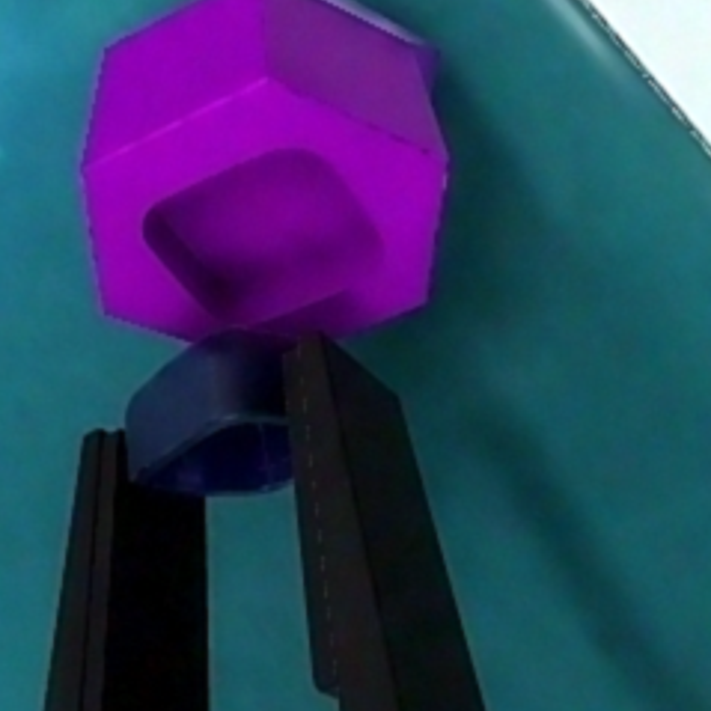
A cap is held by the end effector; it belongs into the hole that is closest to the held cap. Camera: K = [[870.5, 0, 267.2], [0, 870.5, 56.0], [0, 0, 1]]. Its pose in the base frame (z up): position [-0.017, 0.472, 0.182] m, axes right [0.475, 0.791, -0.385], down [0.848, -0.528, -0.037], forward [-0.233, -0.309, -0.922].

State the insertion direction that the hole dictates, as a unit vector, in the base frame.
[-0.68, 0.00, -0.73]
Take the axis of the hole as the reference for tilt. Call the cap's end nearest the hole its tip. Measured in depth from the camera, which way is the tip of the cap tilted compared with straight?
Toward the camera
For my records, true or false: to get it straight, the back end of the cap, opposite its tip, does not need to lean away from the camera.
True
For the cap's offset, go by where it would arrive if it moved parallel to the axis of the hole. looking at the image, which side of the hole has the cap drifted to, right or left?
left
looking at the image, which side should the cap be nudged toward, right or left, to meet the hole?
right
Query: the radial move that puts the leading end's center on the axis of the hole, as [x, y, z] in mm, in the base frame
[-10.0, 17.2, 9.4]
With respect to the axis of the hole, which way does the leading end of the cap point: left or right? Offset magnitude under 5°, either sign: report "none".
left
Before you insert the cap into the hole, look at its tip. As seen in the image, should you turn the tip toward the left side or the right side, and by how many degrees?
The right side, 8 degrees
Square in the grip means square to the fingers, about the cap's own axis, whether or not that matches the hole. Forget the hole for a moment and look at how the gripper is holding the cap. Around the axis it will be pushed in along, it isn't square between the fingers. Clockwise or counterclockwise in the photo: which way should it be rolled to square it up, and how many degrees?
clockwise, 21 degrees
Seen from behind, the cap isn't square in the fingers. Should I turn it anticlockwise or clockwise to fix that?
clockwise
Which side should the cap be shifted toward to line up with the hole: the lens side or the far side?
the lens side
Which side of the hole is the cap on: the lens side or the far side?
the far side
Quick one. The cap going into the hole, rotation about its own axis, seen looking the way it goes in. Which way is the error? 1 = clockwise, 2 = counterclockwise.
2
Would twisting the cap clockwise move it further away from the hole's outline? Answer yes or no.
No
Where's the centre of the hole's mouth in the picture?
[266, 243]
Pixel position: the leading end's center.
[235, 363]
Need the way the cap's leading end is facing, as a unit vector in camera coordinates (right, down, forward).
[-0.18, -0.73, 0.66]
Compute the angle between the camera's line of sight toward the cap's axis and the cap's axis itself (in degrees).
67
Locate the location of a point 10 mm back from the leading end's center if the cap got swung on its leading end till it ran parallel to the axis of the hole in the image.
[236, 417]
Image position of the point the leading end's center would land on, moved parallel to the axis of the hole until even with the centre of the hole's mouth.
[235, 334]
